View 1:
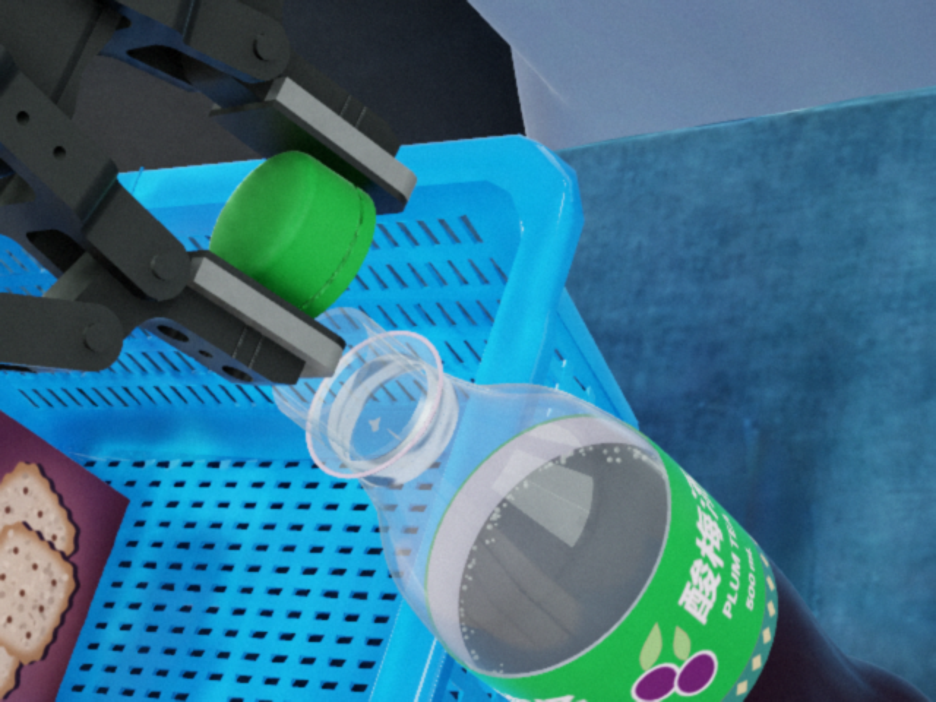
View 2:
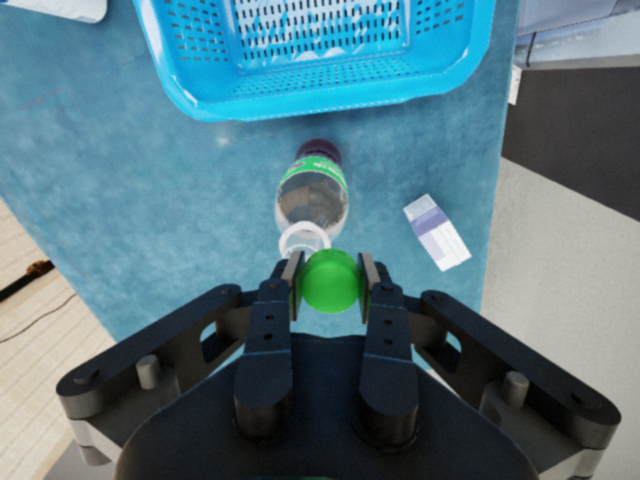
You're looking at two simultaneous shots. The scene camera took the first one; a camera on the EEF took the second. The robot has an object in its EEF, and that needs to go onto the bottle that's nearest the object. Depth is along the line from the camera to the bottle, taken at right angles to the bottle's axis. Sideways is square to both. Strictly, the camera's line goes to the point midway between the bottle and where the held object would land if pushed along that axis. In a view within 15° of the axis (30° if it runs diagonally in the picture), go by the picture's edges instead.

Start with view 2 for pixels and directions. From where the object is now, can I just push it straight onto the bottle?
No. Tilt the object's rear end 11 deg away from the viewer, pivoting on its leading end. Shift the object 16.6 mm to the left and 1.7 mm away from the viewer. Then guide it straight on.
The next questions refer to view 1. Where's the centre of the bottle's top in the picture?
(323, 362)
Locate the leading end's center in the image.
(321, 258)
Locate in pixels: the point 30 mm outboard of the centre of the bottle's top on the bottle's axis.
(227, 284)
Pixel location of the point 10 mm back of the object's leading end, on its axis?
(282, 232)
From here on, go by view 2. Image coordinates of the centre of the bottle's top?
(302, 262)
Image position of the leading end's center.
(330, 274)
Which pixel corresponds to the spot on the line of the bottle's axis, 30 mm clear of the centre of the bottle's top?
(296, 297)
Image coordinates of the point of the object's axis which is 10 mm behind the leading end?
(330, 282)
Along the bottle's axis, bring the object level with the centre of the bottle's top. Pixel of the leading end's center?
(330, 262)
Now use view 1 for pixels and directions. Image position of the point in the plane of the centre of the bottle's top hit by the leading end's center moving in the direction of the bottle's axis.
(355, 288)
